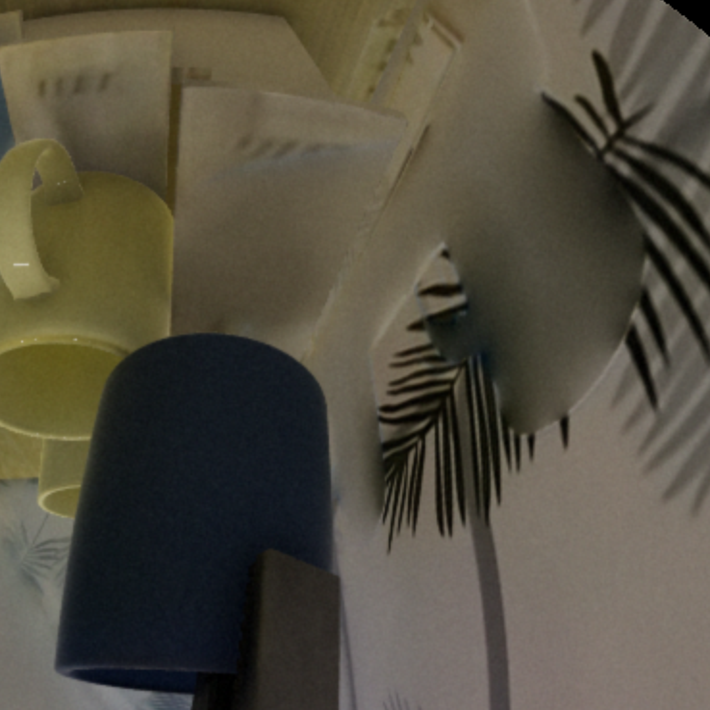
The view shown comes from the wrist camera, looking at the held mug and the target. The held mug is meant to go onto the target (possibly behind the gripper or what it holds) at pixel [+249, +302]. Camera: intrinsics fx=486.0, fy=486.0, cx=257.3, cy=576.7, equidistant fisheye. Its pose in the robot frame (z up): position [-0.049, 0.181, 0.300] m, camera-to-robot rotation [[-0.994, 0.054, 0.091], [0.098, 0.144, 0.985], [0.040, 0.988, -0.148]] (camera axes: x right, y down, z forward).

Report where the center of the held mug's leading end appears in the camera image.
[213, 408]

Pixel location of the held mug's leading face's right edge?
[323, 412]

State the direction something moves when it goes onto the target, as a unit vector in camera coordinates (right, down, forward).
[-0.04, -0.99, 0.15]

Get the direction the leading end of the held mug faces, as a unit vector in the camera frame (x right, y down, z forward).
[0.03, -0.95, 0.31]

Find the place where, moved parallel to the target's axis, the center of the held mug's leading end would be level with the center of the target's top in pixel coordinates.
[213, 302]

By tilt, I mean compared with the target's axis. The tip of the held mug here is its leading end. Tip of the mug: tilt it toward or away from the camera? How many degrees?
Toward, 9°

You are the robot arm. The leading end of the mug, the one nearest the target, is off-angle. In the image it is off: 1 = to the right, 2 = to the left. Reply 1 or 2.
1

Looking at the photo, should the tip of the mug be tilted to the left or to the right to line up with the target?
To the left.

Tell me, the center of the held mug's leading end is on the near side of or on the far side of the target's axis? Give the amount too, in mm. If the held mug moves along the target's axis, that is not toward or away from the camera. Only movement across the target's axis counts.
Near side, 1 mm

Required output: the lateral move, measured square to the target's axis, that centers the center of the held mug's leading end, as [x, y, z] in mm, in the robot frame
[-14.1, 2.5, 0.0]

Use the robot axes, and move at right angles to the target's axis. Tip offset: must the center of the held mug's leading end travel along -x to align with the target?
Yes

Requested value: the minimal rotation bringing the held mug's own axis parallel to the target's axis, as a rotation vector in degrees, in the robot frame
[-10, -3, 0]
